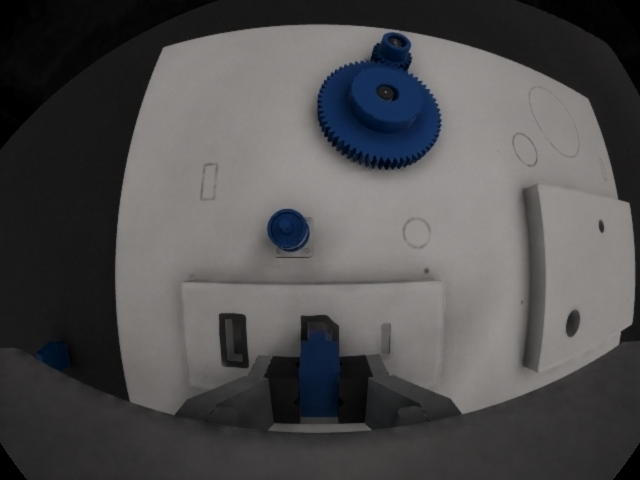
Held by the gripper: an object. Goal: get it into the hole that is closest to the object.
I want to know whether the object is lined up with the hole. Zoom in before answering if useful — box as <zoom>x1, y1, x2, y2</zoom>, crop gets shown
<zoom>250, 310, 370, 430</zoom>
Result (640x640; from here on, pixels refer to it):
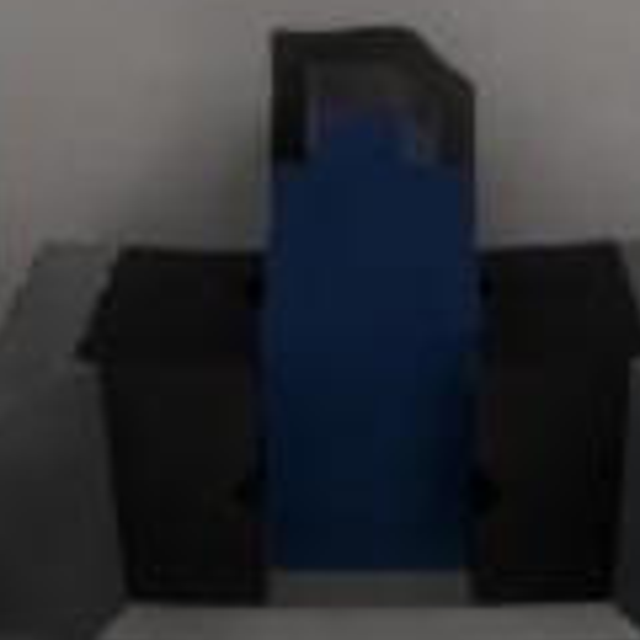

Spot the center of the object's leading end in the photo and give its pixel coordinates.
(370, 200)

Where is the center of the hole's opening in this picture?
(372, 178)

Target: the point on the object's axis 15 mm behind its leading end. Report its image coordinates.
(370, 334)

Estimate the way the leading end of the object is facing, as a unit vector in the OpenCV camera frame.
[0.00, -0.22, 0.98]

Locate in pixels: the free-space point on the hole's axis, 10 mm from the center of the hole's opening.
(373, 218)

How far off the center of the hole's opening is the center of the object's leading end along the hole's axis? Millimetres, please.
6 mm

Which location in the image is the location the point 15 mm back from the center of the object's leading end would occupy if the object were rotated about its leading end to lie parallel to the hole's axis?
(371, 270)

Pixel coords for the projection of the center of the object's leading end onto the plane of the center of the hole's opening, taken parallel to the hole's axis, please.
(370, 179)

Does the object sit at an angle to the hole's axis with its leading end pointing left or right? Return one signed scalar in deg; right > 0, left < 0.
1

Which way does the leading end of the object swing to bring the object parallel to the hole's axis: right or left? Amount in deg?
1 degree left

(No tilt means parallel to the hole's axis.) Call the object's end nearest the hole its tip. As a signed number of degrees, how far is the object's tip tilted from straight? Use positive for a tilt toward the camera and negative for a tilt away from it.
+19°

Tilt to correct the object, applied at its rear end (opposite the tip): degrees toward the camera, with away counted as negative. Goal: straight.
19°

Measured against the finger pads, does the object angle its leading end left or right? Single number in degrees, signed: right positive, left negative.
0

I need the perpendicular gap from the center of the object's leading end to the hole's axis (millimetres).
0
